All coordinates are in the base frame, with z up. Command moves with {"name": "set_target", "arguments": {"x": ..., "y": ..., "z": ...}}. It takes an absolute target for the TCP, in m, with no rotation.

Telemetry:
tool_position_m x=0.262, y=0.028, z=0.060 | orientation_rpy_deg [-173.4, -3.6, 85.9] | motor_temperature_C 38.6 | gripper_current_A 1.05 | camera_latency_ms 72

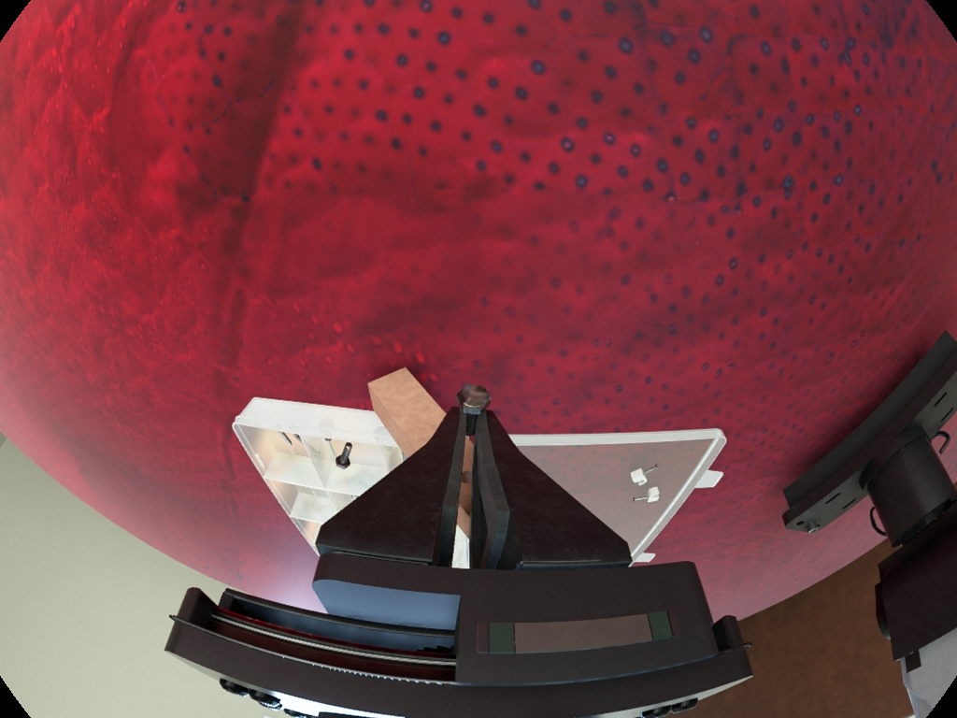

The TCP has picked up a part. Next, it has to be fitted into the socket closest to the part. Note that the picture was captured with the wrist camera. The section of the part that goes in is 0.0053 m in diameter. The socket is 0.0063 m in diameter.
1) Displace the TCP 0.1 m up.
{"name": "set_target", "arguments": {"x": 0.262, "y": 0.028, "z": 0.160}}
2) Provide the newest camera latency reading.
72 ms
